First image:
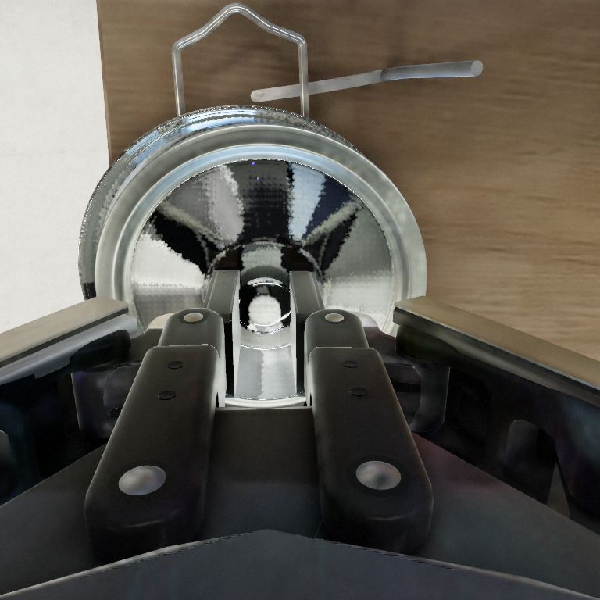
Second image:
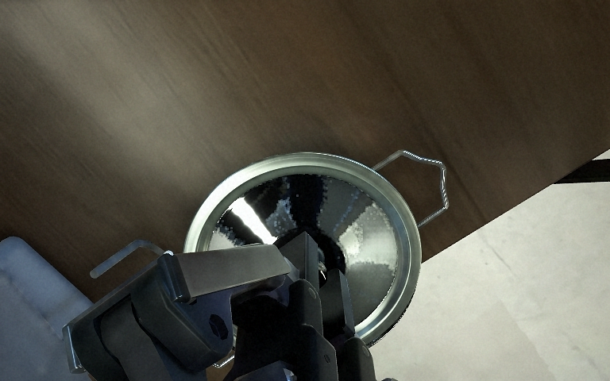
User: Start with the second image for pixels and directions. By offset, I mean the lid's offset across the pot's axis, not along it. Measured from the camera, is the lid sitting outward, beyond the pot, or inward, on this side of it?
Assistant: Inward
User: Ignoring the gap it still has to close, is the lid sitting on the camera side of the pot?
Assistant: Yes
